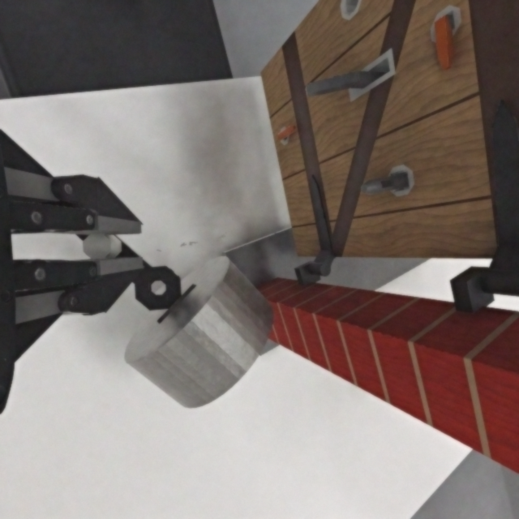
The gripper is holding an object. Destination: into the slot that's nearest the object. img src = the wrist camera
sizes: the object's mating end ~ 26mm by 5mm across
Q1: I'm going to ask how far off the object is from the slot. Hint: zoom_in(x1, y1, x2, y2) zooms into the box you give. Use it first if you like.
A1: zoom_in(60, 200, 230, 370)
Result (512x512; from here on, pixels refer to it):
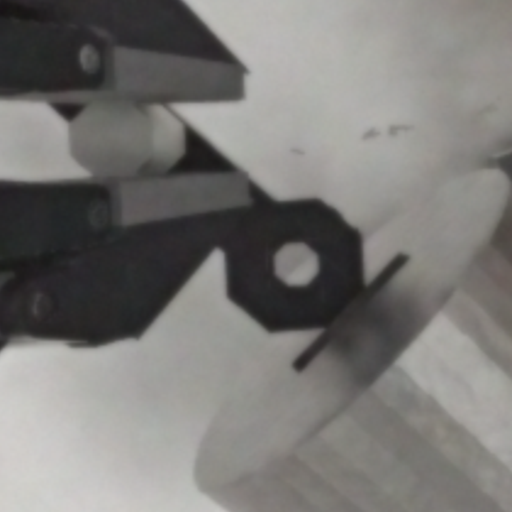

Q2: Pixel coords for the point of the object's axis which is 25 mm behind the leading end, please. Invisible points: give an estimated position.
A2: (249, 223)

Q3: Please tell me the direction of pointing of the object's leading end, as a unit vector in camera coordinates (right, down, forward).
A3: [0.71, 0.68, 0.18]

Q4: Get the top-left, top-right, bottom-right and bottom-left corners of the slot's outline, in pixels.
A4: (399, 252), (411, 256), (298, 374), (290, 364)

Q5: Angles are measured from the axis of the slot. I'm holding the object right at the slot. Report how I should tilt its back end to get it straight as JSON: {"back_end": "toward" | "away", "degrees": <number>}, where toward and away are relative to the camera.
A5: {"back_end": "toward", "degrees": 10}

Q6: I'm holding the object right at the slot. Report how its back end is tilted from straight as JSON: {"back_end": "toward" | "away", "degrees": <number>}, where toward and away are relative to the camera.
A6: {"back_end": "away", "degrees": 10}

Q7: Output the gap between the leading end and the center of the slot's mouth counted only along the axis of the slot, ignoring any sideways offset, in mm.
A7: 1.9

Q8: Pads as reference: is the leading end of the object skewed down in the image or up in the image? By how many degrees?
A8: 45° down

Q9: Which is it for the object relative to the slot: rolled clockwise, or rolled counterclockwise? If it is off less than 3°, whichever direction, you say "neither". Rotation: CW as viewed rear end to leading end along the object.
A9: Clockwise

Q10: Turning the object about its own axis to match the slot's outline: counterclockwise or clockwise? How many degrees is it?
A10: 11° counterclockwise

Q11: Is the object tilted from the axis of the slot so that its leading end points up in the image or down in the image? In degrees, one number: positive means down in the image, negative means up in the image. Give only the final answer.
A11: -2

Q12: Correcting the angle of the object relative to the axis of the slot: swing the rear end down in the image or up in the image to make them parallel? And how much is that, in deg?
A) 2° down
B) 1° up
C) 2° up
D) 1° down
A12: C

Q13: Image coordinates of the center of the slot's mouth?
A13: (351, 310)

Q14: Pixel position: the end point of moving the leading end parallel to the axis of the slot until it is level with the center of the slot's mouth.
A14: (352, 312)

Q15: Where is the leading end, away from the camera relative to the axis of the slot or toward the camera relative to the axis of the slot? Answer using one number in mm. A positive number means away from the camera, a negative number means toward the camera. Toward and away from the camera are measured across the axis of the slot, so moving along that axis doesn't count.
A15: -2.2

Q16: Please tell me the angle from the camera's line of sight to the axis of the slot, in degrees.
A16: 76

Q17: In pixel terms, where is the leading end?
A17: (346, 306)

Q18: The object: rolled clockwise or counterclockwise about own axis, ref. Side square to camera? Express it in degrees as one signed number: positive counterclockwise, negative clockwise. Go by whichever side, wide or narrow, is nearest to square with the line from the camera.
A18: -10
